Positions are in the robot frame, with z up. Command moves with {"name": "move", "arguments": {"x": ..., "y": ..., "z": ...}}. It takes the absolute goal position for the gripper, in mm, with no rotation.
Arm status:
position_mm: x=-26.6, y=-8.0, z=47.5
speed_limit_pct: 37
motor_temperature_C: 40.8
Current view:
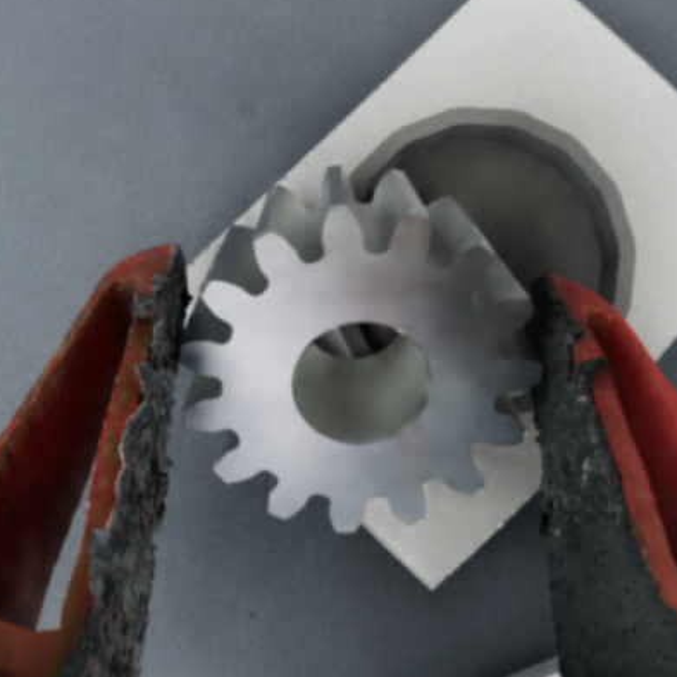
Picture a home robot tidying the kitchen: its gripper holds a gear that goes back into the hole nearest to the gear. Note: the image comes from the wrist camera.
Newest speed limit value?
37%
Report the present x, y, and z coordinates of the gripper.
x=-26.6, y=-8.0, z=47.5
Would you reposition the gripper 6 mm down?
{"name": "move", "arguments": {"x": -26.6, "y": -8.0, "z": 41.5}}
